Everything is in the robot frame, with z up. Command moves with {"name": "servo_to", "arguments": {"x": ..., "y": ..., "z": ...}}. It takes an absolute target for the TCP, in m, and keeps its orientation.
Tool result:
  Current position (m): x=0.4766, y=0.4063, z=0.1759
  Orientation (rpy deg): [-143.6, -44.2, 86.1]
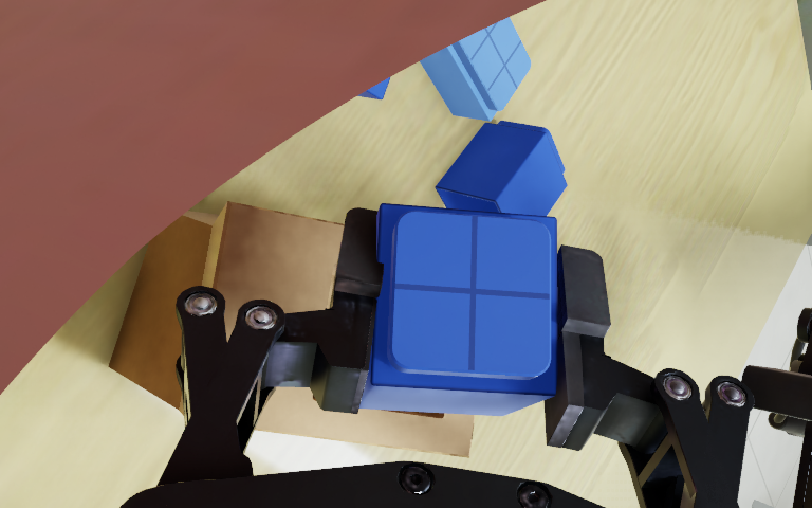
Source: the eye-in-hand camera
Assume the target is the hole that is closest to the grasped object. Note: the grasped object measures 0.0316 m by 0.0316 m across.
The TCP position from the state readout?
x=0.4766, y=0.4063, z=0.1759
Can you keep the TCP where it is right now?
{"name": "servo_to", "arguments": {"x": 0.4766, "y": 0.4063, "z": 0.1759}}
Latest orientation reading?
[-143.6, -44.2, 86.1]
